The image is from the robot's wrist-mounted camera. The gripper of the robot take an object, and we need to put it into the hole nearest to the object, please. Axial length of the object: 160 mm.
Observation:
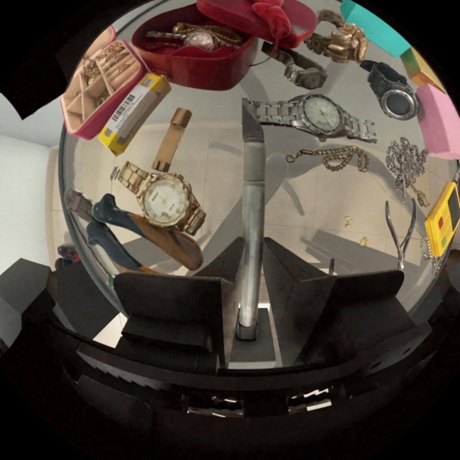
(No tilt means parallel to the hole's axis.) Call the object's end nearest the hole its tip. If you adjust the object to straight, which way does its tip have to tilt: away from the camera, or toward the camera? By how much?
Away from the camera, 10 degrees
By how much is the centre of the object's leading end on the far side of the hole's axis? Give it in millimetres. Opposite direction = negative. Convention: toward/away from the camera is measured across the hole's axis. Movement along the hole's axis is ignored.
-2.0
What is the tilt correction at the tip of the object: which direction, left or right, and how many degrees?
Left, 3°
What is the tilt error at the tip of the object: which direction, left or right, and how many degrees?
Right, 3°
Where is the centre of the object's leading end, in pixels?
(246, 333)
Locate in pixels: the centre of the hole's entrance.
(246, 332)
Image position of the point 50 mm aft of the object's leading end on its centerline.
(250, 279)
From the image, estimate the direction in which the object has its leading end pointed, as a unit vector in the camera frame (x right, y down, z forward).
[0.00, 0.97, 0.25]
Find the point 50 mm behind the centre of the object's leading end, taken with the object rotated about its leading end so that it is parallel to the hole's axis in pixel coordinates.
(254, 288)
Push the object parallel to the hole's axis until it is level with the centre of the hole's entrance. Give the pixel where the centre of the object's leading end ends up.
(246, 334)
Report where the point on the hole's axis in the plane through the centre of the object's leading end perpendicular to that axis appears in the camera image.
(246, 331)
